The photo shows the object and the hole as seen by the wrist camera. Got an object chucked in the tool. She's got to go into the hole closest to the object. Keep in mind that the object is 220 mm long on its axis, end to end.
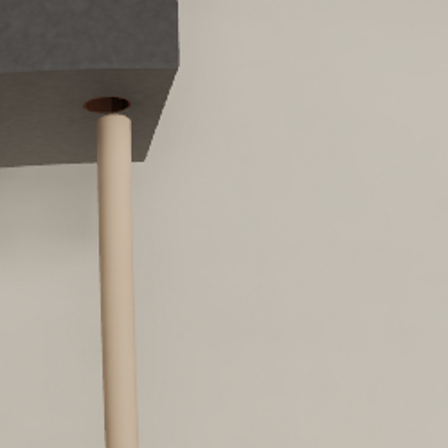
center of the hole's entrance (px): [107, 105]
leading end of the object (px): [113, 118]
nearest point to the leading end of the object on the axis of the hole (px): [107, 124]
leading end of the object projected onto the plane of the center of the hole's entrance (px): [113, 99]
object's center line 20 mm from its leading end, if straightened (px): [117, 264]
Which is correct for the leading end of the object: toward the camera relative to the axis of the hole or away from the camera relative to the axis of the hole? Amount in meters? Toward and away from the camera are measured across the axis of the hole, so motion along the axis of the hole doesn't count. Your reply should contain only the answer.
0.0021 m toward
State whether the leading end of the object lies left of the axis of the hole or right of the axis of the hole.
right
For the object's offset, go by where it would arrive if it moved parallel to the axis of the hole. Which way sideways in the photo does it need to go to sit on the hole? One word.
left
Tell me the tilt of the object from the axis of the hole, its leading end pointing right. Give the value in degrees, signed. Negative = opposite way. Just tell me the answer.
0
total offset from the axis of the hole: 0.0022 m
